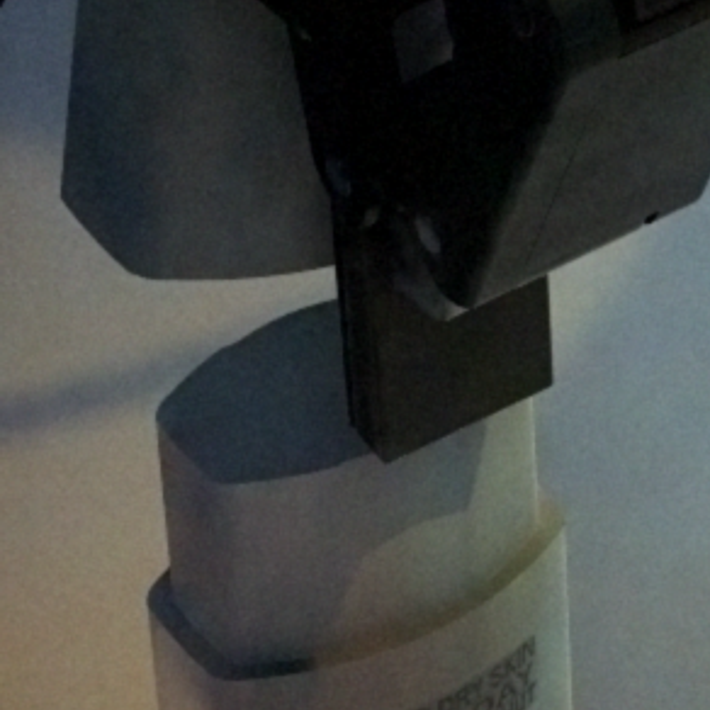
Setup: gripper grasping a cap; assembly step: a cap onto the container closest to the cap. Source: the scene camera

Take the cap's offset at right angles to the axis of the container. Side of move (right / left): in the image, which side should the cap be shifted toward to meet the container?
Right
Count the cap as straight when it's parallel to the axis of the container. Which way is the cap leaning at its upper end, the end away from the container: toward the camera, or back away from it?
Back away from it
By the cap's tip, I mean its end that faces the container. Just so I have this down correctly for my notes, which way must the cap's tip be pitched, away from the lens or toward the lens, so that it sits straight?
Away
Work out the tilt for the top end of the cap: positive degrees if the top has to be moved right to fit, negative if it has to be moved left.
-8°
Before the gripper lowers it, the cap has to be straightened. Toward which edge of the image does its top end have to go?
Left
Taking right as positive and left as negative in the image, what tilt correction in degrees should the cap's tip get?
8°
